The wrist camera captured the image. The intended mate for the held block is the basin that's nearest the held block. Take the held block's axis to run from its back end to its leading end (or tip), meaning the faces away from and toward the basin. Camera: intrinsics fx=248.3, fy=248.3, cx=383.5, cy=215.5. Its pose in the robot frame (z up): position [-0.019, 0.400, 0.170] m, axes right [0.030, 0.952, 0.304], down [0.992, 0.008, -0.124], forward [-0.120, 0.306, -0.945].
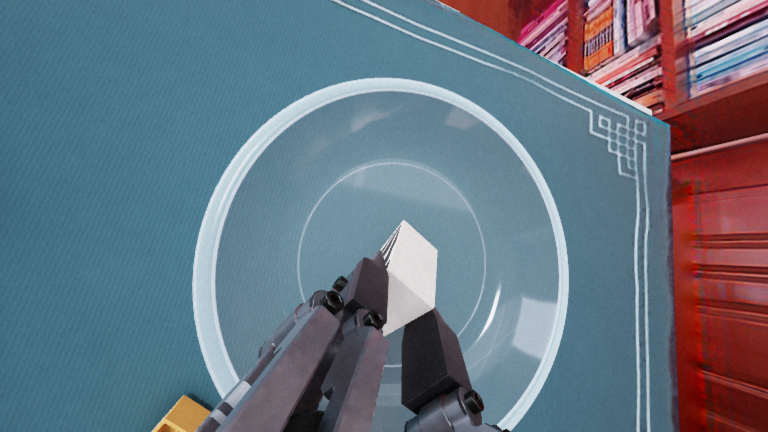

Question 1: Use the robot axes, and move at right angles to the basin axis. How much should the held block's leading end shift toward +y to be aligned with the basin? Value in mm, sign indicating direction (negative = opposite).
24.2

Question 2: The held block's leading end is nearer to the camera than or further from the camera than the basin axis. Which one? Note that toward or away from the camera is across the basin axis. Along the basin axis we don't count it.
nearer

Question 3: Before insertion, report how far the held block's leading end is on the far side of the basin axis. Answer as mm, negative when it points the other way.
-21.7

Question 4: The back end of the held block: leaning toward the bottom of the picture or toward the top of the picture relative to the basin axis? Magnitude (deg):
down, 1°

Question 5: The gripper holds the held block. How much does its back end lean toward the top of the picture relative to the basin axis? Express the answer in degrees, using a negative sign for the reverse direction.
-1

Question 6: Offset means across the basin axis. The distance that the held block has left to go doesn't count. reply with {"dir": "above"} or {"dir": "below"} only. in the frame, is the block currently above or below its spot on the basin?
{"dir": "below"}

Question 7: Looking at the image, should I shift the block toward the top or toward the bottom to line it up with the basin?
Shift it toward the top of the image.

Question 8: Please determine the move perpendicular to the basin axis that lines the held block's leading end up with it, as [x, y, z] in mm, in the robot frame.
[-7.6, 24.2, 0.0]

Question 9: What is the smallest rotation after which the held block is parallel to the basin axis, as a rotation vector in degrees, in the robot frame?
[0, -1, 0]

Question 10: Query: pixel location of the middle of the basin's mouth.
(425,261)

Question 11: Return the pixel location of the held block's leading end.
(388,278)

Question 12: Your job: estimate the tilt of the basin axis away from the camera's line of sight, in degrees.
27°

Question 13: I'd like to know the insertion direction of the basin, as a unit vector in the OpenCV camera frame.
[-0.30, 0.12, 0.94]

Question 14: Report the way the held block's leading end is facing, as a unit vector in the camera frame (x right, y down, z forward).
[-0.30, 0.10, 0.95]

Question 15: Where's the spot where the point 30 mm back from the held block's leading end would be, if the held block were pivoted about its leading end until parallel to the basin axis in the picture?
(411,286)
